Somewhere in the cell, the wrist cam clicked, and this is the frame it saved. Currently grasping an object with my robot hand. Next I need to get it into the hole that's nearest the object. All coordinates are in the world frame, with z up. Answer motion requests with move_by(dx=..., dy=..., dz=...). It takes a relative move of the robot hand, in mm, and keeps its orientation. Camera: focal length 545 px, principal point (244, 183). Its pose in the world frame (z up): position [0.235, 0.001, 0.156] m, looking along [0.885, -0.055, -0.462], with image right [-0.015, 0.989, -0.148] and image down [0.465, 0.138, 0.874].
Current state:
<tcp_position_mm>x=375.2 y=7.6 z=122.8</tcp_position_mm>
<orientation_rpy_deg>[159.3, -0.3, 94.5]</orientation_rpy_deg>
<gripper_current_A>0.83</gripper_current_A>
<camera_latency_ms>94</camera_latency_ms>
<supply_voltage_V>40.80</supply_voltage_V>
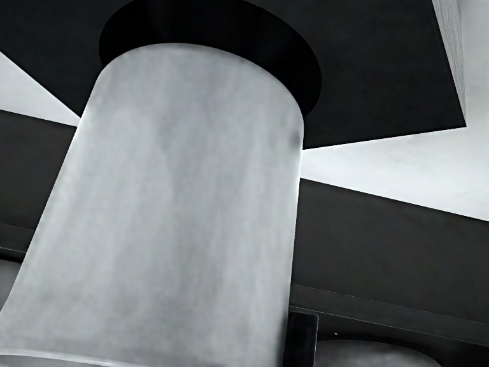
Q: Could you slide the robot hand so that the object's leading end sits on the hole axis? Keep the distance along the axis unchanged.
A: move_by(dx=-2.9, dy=0.9, dz=0.0)

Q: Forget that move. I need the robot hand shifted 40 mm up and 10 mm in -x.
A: move_by(dx=-10.0, dy=0.0, dz=40.0)
